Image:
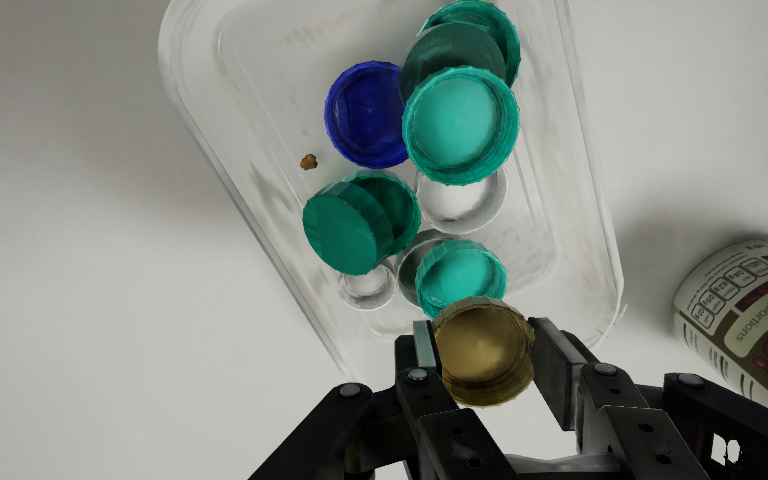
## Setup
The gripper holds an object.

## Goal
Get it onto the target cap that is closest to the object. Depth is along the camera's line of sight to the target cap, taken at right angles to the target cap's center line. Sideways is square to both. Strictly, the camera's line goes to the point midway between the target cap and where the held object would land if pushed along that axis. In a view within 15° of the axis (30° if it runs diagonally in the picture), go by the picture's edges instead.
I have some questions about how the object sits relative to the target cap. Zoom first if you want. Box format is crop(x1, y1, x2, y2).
crop(360, 210, 600, 450)
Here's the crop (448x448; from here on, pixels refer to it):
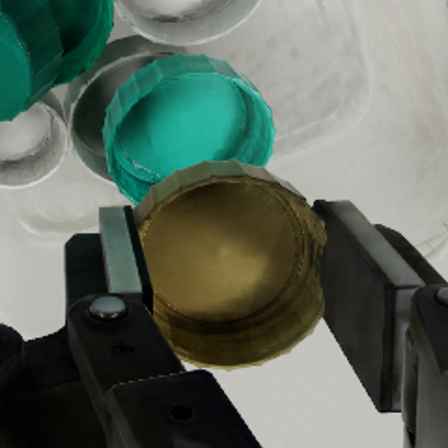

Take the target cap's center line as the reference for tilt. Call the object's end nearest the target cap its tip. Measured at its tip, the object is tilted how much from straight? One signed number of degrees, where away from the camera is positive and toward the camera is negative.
+15°

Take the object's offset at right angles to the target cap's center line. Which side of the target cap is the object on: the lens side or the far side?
the far side

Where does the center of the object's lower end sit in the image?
(218, 249)

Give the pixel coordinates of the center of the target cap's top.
(192, 148)

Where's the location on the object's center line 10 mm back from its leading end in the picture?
(228, 272)

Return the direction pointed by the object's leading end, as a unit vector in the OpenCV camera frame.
[0.02, -0.21, 0.98]

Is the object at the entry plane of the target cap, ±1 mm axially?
no

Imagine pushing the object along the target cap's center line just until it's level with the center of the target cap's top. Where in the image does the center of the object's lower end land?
(181, 160)
